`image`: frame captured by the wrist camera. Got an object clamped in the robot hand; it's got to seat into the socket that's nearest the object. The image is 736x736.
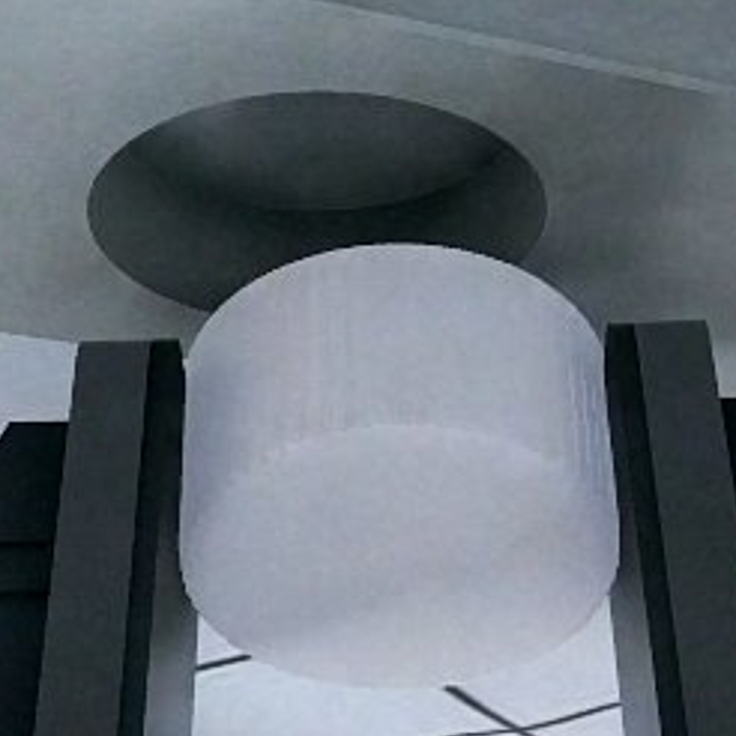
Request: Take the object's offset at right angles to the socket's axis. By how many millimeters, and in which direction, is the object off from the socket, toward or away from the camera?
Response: 12.7 mm away from the camera
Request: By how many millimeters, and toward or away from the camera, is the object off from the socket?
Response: 12.7 mm away from the camera.
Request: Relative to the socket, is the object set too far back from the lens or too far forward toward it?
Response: Too far back from the lens, 12.7 mm.
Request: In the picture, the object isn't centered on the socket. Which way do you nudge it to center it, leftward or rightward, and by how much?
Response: Leftward, 5.4 mm
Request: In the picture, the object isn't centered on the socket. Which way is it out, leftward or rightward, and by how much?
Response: Rightward, 5.4 mm
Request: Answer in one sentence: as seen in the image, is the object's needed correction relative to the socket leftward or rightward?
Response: Its needed correction is leftward.
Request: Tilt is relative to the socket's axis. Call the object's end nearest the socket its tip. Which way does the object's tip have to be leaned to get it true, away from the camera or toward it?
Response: Toward
